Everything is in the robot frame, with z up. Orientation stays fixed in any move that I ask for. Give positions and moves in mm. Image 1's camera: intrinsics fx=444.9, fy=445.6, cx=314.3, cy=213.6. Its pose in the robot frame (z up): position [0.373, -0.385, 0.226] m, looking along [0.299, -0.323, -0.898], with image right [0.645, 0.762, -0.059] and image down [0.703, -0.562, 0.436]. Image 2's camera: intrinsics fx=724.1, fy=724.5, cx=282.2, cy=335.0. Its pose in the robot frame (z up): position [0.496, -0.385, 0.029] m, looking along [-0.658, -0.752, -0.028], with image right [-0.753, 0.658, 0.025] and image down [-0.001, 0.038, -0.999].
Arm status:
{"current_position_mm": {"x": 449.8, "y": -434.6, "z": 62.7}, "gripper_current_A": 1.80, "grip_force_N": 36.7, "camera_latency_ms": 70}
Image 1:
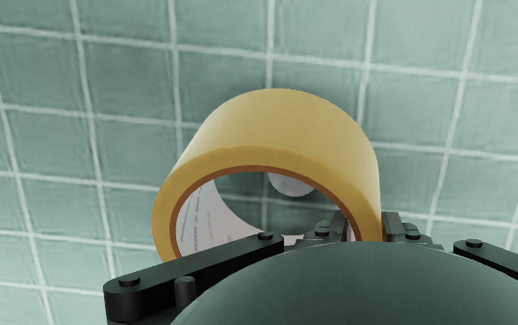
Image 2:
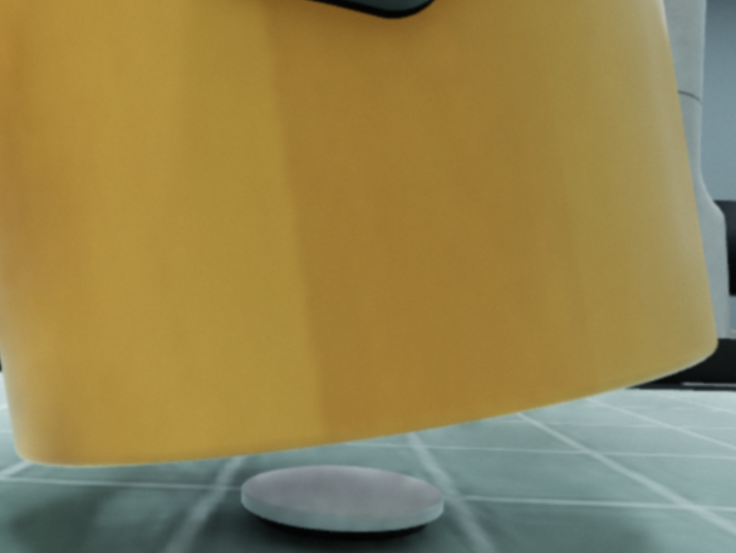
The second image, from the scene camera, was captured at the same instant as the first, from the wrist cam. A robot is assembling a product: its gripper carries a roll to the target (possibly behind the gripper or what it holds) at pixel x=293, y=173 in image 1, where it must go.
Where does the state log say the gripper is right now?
{"x": 449.8, "y": -434.6, "z": 62.7}

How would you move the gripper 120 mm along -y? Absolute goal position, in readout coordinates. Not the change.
{"x": 449.8, "y": -554.6, "z": 62.7}

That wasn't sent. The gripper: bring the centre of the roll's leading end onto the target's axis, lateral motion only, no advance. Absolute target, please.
{"x": 453.3, "y": -432.9, "z": 62.7}
